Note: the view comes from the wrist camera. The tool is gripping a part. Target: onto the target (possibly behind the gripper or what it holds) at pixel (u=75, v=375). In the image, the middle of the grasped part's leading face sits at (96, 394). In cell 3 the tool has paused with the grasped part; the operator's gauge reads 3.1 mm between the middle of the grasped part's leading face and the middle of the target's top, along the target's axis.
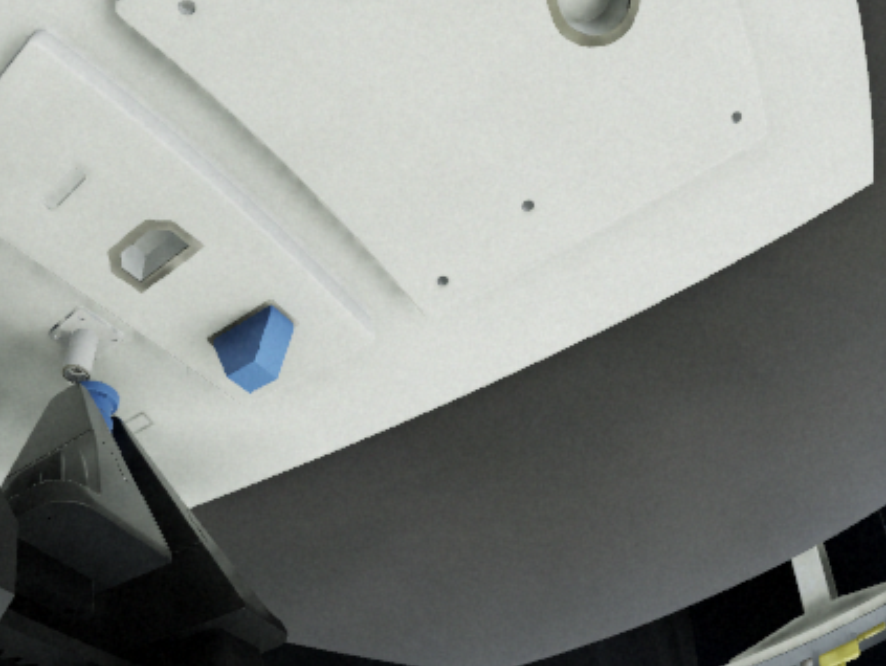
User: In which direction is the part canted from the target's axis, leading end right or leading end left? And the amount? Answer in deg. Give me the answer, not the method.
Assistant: 0°

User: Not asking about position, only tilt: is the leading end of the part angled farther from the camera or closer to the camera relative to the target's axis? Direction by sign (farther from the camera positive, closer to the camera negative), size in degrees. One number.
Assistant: -2

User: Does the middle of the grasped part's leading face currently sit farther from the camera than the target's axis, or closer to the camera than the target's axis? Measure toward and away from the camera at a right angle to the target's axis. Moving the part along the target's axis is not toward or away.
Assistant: Farther

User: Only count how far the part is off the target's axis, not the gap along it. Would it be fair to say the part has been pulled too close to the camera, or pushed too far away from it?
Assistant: pushed

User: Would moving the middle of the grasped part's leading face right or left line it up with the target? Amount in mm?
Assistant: 7.3 mm left

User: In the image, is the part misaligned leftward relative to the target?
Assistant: No
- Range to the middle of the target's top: 17.9 cm
